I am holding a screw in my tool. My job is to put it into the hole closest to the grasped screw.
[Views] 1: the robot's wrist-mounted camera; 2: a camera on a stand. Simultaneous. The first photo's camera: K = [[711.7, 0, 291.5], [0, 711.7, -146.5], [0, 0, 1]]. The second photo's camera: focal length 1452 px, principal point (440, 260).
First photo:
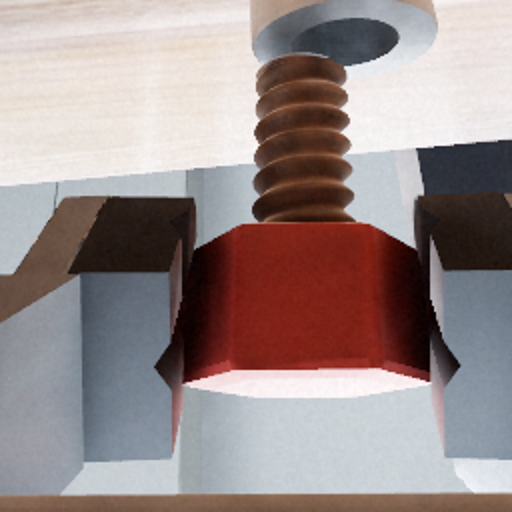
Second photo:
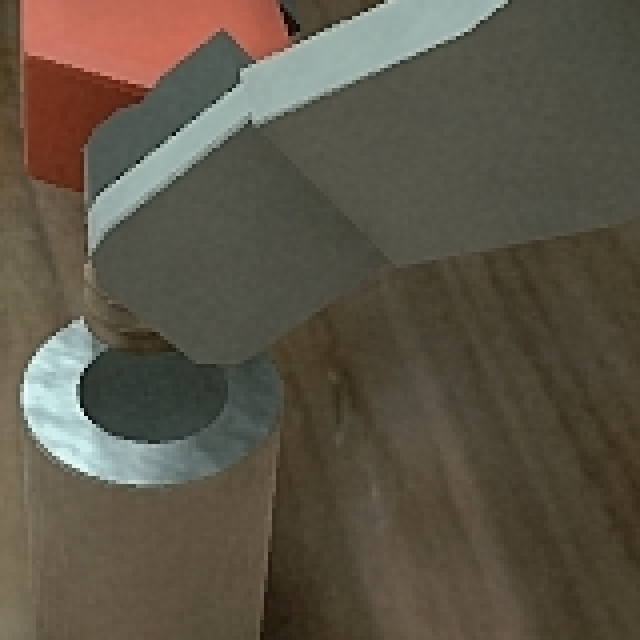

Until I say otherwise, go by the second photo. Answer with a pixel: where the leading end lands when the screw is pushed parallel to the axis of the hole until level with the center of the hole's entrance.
(145, 345)
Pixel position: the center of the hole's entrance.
(153, 388)
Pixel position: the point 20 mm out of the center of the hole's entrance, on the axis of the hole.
(156, 232)
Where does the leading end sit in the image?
(145, 323)
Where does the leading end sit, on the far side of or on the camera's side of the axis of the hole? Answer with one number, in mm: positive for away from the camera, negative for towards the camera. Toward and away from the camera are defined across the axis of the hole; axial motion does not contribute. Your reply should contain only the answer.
6.2
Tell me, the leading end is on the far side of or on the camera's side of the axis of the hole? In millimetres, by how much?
6.2 mm to the far side
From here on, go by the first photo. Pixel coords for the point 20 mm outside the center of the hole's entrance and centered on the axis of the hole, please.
(366, 201)
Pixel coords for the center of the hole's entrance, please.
(345, 44)
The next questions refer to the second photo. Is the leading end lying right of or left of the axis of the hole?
left
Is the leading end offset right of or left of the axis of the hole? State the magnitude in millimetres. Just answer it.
0.9 mm left
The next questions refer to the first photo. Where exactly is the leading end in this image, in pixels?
(301, 69)
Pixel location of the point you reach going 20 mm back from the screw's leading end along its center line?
(303, 233)
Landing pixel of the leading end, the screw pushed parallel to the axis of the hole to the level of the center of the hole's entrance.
(299, 48)
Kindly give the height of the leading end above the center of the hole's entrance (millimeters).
3.0
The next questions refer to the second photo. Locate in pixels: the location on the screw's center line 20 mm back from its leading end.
(152, 155)
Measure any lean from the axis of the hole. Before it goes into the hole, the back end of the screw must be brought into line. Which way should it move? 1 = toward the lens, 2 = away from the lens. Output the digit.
1
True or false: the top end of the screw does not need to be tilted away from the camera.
True
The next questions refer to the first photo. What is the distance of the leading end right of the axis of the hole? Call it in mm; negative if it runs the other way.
-6.3
